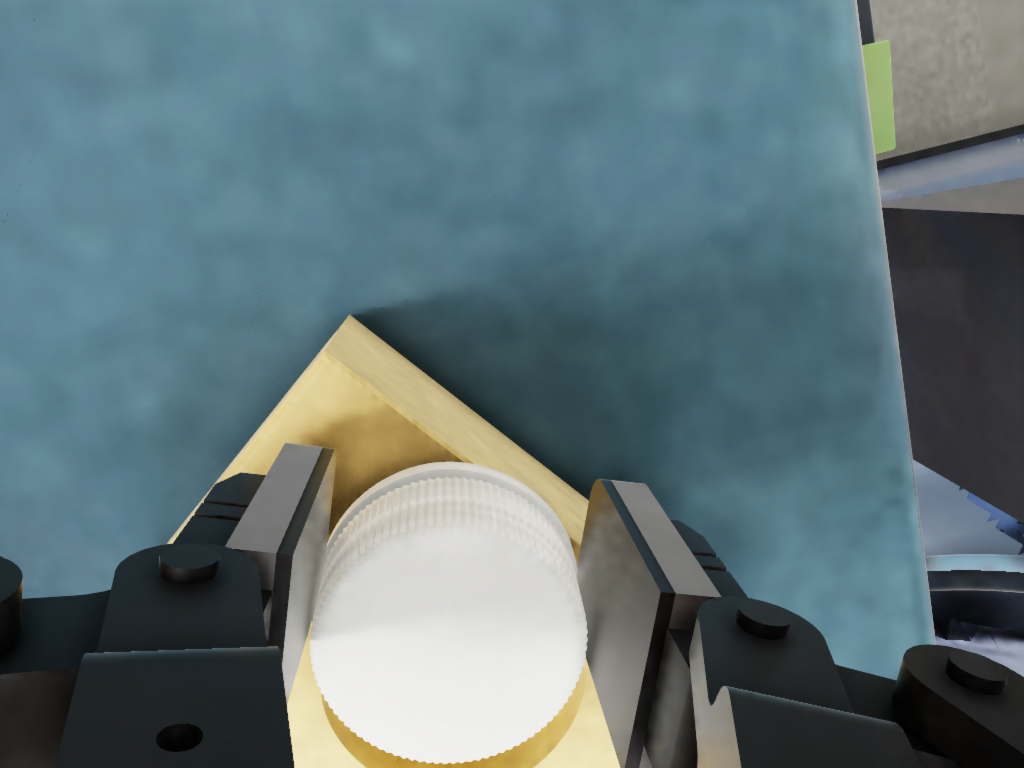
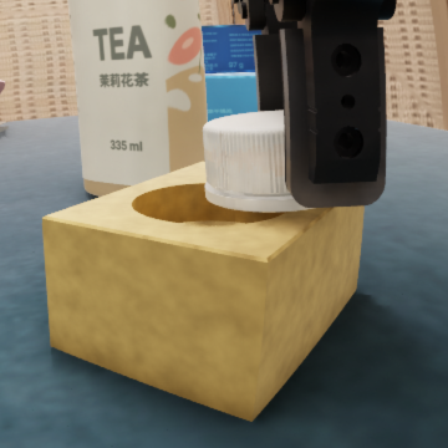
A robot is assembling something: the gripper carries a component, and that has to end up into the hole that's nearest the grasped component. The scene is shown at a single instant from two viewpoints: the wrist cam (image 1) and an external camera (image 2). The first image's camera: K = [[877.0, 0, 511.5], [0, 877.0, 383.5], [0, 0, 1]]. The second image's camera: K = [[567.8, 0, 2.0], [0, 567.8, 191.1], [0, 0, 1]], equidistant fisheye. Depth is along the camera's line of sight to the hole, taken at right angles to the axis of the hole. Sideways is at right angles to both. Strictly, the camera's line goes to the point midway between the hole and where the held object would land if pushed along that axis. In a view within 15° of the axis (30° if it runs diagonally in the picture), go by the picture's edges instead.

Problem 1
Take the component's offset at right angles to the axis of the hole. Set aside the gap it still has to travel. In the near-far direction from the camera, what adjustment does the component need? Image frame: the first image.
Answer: Move it farther from the camera.
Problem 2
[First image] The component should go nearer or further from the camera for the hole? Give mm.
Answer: Further, 17.5 mm.
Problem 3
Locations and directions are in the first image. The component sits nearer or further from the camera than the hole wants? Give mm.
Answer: Nearer, 17.5 mm.
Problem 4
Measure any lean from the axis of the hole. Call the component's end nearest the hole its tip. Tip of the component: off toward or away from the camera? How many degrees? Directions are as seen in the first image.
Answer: Toward, 4°
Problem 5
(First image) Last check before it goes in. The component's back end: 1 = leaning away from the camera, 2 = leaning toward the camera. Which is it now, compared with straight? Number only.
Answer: 1
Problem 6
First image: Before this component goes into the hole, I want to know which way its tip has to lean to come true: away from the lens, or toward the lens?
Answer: Away from the lens
